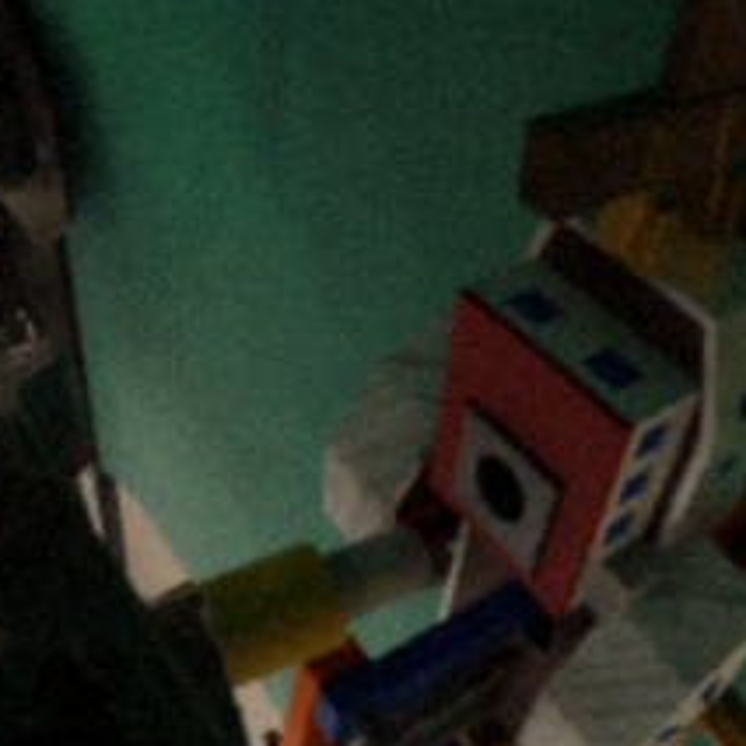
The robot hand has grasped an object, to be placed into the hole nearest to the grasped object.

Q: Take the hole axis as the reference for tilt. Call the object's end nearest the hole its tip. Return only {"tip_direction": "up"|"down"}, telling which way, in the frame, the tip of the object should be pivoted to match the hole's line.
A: {"tip_direction": "up"}

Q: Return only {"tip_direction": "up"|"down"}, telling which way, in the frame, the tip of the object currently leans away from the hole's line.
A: {"tip_direction": "down"}

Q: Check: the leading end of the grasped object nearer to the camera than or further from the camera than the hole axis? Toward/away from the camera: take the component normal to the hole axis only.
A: Further

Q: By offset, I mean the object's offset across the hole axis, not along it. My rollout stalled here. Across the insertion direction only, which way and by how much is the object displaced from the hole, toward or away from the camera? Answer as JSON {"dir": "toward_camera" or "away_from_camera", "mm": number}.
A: {"dir": "away_from_camera", "mm": 12}

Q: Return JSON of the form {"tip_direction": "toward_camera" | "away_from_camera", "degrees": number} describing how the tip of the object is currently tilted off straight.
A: {"tip_direction": "toward_camera", "degrees": 8}

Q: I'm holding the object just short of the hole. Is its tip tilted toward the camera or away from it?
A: Toward the camera.

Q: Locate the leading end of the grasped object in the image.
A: (418, 554)

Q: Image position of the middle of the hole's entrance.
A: (499, 489)

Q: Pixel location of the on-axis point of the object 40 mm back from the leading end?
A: (237, 628)

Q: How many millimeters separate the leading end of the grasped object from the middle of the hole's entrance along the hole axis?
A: 17 mm

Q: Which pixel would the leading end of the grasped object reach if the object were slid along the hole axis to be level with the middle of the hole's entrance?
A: (480, 519)

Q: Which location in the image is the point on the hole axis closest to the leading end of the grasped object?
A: (435, 525)
